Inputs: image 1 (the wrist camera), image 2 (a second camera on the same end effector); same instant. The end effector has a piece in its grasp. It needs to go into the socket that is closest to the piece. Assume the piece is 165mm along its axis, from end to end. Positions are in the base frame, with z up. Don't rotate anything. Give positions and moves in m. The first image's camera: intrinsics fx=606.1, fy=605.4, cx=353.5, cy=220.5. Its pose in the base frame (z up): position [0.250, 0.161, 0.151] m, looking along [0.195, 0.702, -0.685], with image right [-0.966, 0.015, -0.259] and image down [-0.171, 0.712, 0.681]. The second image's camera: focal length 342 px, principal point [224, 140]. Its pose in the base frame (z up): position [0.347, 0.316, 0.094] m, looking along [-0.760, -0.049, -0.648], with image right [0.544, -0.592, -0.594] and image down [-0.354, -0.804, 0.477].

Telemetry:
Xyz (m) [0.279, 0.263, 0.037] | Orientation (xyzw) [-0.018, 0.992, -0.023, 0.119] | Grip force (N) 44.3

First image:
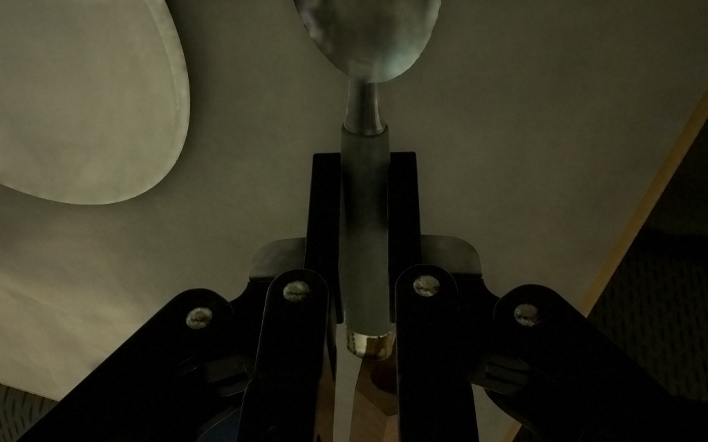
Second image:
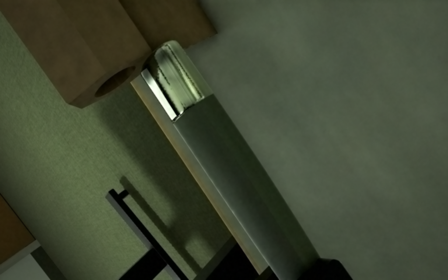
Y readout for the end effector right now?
0.263 m
